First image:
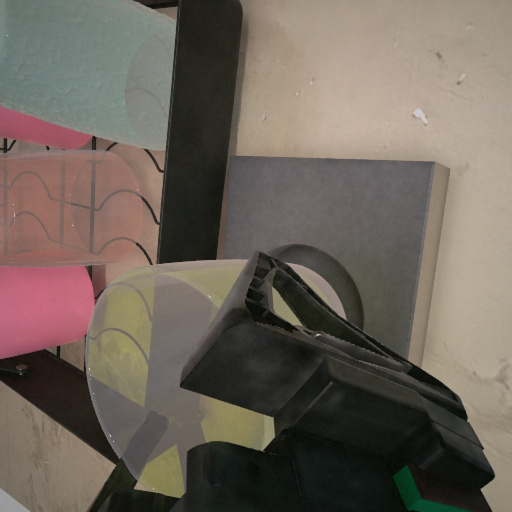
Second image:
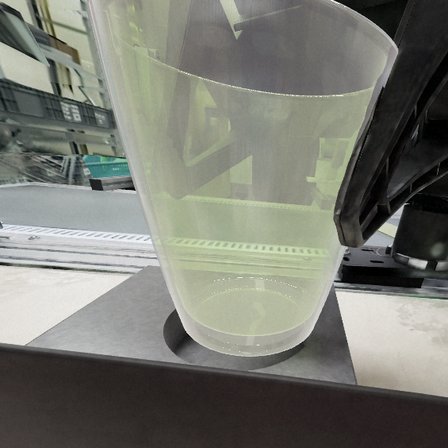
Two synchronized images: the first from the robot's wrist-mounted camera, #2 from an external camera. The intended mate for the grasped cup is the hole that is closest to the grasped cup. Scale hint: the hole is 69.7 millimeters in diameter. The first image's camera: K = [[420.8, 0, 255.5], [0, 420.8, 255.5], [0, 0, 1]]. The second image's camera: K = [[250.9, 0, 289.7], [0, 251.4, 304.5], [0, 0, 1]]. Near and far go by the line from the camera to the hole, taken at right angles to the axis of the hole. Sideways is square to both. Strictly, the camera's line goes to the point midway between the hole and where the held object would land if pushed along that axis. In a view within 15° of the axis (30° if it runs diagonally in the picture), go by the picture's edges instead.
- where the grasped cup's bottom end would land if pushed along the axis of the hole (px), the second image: [251, 322]
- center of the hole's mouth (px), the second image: [241, 319]
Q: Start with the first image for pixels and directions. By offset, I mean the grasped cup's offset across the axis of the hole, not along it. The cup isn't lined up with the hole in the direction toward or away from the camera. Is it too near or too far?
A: Too far
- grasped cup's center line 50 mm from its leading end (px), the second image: [254, 205]
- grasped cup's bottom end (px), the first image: [291, 321]
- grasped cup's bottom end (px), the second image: [251, 315]
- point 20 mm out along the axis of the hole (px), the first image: [278, 320]
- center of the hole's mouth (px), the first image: [297, 311]
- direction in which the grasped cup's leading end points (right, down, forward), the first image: [0.54, -0.12, 0.84]
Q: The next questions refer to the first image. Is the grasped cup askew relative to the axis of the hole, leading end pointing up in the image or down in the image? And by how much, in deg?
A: up, 1°
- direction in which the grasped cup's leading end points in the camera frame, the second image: [-0.11, 0.87, 0.49]
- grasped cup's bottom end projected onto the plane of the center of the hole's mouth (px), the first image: [294, 319]
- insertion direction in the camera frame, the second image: [-0.08, 0.87, 0.49]
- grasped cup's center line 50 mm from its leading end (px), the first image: [235, 352]
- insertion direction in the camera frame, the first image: [0.54, -0.10, 0.84]
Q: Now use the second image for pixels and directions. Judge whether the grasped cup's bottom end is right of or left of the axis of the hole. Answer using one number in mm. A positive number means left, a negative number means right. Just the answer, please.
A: -5
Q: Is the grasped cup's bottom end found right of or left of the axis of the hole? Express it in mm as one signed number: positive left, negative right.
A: -5
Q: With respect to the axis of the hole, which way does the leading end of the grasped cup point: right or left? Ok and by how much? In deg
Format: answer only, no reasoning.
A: left, 1°
